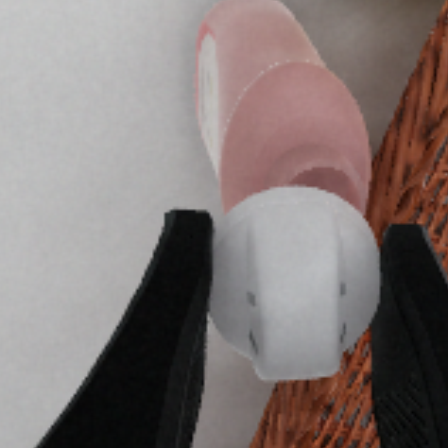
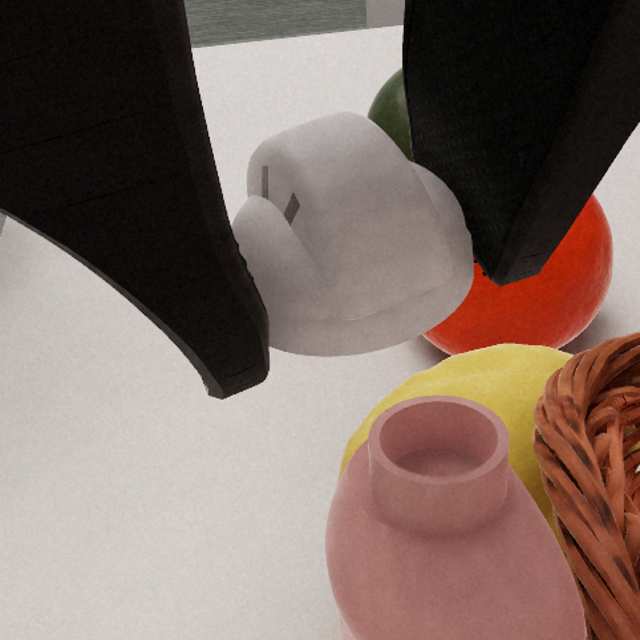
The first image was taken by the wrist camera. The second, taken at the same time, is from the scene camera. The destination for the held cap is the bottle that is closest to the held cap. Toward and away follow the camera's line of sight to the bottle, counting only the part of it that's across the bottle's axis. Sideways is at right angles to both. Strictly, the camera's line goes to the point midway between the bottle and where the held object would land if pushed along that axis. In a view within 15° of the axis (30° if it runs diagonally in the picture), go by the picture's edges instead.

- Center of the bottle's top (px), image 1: [319, 206]
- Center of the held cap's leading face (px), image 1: [291, 264]
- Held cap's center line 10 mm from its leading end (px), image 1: [295, 298]
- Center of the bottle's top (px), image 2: [438, 437]
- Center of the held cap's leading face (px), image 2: [352, 285]
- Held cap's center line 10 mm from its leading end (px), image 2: [339, 210]
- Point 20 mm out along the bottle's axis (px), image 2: [437, 310]
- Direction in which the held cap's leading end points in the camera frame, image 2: [0.16, 0.74, 0.65]
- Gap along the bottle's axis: 25.3 mm
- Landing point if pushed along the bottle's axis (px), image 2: [363, 451]
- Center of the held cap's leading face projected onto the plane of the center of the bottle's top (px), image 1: [266, 200]
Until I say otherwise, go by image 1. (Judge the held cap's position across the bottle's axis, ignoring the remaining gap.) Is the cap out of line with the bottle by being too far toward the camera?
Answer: Yes
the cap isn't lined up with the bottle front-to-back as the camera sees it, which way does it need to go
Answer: back, away from the camera
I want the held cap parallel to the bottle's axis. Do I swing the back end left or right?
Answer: Right
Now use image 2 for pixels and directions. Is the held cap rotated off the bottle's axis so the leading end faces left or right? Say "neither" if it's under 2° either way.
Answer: Right
